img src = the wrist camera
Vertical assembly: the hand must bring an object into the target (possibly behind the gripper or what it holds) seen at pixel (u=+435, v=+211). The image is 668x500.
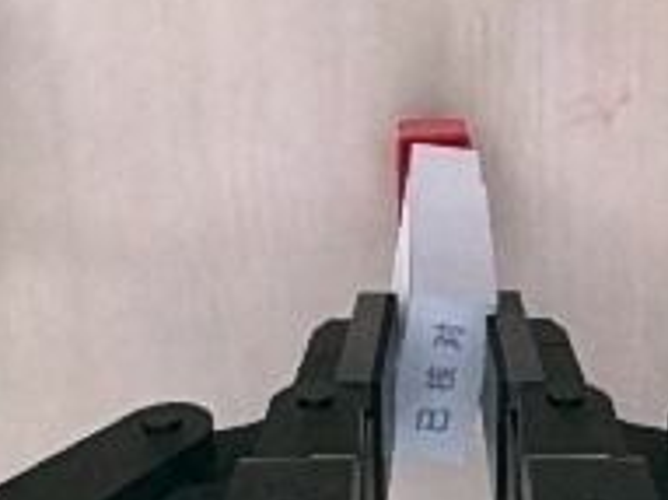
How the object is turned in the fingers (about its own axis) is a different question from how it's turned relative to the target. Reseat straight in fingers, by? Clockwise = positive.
-8.5°
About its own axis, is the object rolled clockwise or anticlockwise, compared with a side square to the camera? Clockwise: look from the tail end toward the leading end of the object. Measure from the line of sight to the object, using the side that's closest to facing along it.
clockwise
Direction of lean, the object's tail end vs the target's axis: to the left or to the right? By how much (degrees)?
0.9° left
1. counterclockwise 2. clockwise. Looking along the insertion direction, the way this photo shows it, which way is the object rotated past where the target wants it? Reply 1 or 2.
2
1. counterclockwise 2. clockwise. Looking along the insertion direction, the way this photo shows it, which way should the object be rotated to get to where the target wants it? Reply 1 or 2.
1
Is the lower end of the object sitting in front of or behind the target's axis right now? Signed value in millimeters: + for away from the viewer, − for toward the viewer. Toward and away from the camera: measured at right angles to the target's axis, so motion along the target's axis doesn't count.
-0.4
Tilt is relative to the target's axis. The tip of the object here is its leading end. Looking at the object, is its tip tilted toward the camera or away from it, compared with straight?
toward
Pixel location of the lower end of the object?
[434, 214]
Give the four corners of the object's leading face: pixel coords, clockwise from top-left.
[412, 142], [478, 151], [455, 281], [393, 274]
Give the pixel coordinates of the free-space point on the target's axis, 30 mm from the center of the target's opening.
[438, 251]
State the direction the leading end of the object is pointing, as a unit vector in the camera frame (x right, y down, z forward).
[-0.01, -0.38, 0.92]
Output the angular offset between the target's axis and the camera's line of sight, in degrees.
15.9
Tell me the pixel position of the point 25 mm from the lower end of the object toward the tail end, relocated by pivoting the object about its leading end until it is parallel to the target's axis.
[436, 248]
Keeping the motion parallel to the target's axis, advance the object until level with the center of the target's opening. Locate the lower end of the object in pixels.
[434, 209]
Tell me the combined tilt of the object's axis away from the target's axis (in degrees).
11.0
